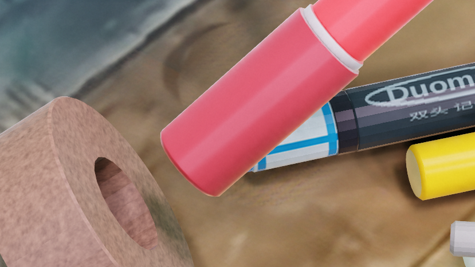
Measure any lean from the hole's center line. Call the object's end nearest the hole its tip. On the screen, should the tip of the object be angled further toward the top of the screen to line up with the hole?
Yes

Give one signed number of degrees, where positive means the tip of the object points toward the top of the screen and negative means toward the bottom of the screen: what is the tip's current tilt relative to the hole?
-9
